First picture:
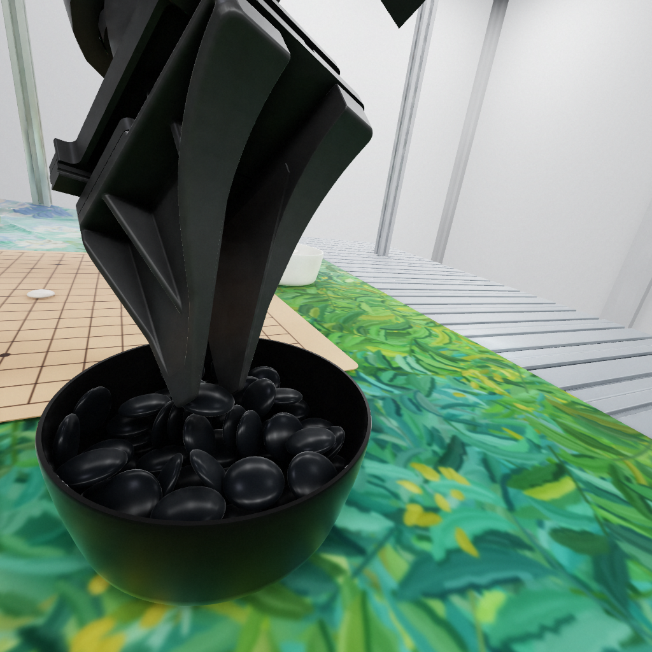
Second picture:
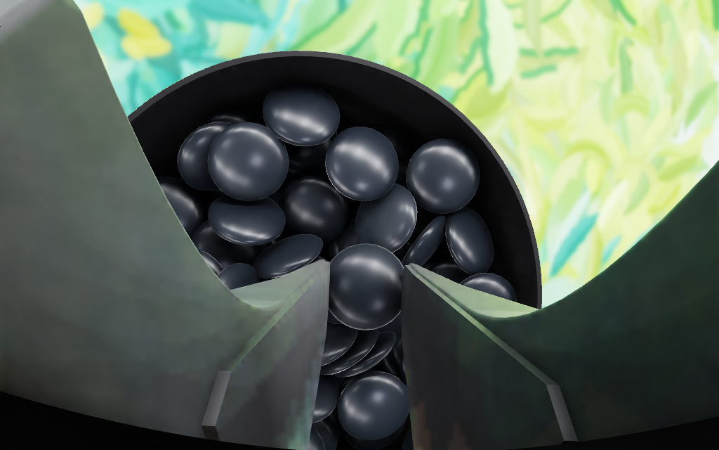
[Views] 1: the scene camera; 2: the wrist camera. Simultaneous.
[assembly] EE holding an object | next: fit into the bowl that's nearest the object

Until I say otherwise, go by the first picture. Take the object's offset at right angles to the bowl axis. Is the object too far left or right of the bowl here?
left
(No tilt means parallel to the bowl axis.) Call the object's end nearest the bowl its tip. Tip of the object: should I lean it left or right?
Right.
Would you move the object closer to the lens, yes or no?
No
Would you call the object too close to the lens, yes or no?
Yes
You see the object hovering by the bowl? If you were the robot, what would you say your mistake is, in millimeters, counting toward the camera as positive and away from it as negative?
+10.2 mm
